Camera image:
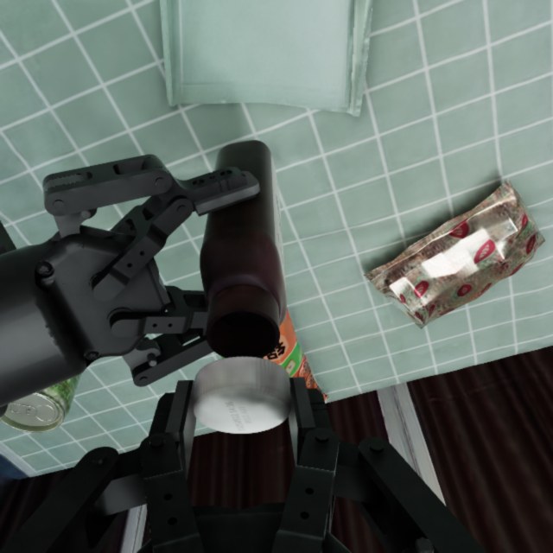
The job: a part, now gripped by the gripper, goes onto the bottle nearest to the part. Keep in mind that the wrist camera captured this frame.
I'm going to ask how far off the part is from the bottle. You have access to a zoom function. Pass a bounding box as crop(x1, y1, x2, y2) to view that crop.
crop(160, 260, 350, 450)
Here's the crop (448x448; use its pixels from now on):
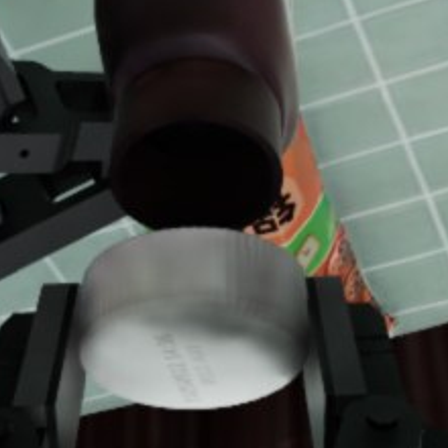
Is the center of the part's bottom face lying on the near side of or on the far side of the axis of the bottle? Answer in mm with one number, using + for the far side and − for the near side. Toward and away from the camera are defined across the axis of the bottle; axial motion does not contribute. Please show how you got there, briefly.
Leading end at (195, 284), bottle at (196, 179)
Gap along the axis ≈ 22.3 mm
Pushed straight on, it lands at (197, 197)
Its miss has a component of 18.4 px to the far side
Scale that way ≈ 3.55 px/mm
Offset = 18.4 / 3.55 = 5.2 mm
Answer: 5.2
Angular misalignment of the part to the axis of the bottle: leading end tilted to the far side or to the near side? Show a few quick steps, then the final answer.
If it were straight, the part would be seen about 50° from end-on
It's seen about 62° from end-on
Its tail end leans 62 - 50 = 12° to the far side, so its leading end points to the near side
Answer: Near side
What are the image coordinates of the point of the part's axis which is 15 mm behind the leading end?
(194, 359)
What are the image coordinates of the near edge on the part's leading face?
(197, 225)
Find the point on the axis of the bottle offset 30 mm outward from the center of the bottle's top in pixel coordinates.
(193, 298)
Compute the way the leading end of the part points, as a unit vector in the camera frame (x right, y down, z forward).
[-0.04, -0.76, 0.65]
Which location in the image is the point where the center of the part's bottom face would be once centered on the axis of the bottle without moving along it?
(194, 265)
